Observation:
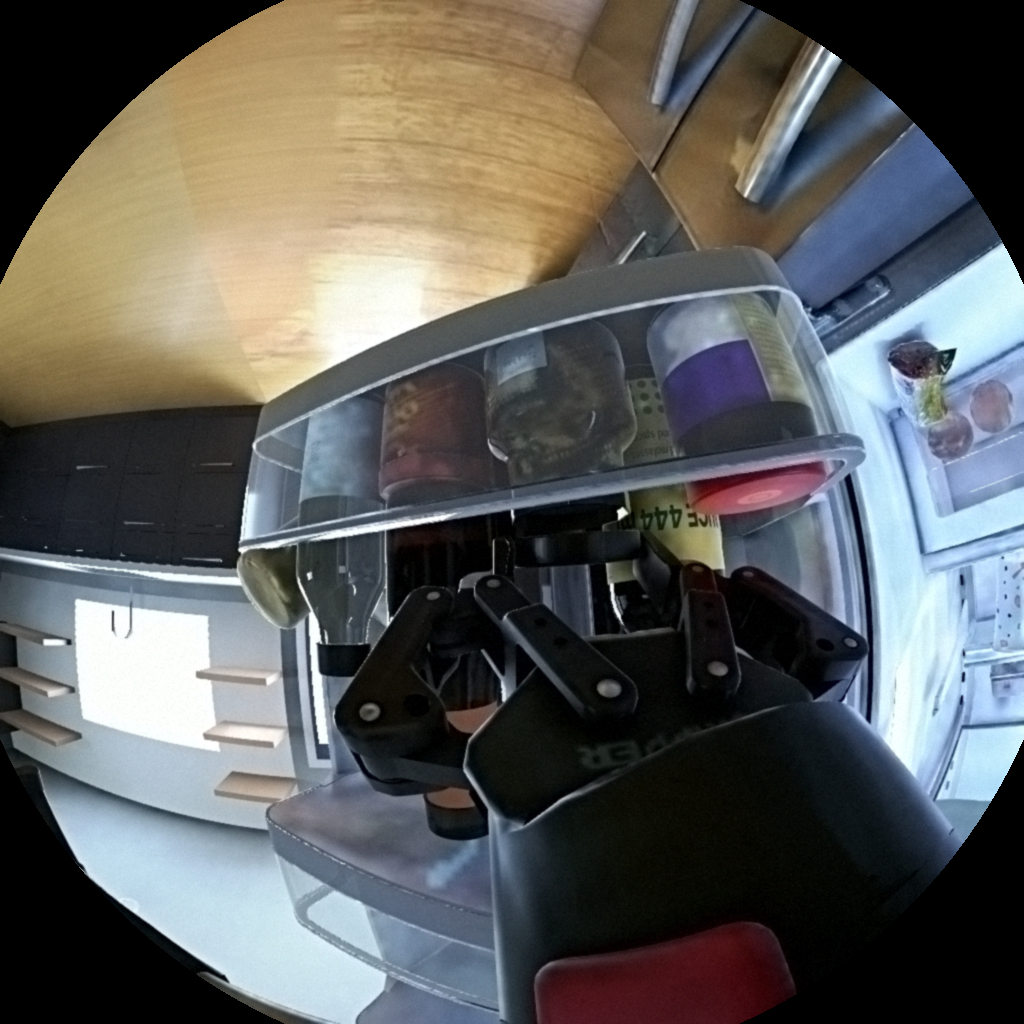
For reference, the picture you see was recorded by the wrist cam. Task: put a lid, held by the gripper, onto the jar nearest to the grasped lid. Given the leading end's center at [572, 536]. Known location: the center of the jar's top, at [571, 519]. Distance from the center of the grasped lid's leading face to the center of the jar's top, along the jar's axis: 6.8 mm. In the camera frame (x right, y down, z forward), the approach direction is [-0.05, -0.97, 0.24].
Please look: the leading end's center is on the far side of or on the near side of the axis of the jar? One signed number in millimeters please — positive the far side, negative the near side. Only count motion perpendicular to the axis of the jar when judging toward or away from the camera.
2.3
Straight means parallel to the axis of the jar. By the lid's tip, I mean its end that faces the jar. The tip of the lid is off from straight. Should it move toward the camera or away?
away
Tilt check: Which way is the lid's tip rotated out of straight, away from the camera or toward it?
The tip is rotated 8° toward the camera.
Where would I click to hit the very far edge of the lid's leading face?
[572, 538]
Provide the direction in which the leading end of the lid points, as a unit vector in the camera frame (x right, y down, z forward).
[-0.06, -0.99, 0.11]
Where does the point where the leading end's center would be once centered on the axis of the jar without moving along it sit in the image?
[572, 535]
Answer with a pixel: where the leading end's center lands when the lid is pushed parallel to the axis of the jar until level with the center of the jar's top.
[571, 521]
